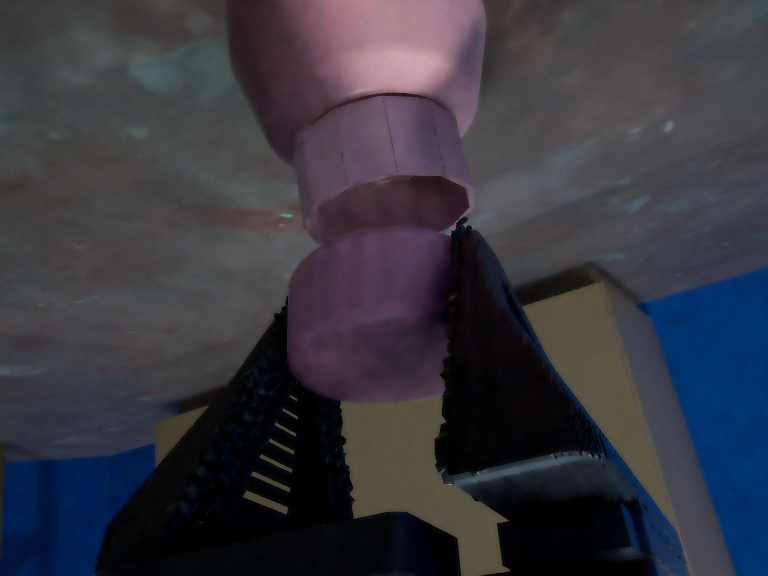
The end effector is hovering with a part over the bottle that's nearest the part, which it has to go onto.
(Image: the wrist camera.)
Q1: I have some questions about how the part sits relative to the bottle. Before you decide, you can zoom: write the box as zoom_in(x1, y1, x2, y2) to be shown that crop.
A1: zoom_in(240, 100, 600, 460)
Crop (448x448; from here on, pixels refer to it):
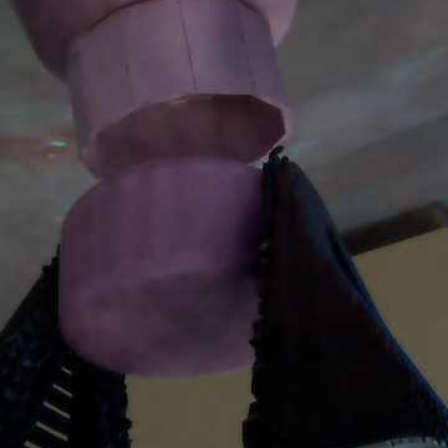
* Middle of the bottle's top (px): (187, 145)
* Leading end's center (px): (182, 227)
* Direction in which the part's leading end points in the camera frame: [-0.07, -0.84, 0.54]
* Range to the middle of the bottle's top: 15.9 cm
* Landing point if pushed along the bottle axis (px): (170, 158)

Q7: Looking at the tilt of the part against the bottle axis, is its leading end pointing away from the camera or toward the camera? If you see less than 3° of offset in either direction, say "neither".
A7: Away

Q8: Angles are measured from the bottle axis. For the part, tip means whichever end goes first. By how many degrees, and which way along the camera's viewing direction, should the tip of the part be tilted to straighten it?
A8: 14.4° toward the camera

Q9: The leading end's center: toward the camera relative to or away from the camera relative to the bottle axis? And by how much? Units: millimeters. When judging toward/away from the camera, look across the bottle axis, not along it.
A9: 5.1 mm away
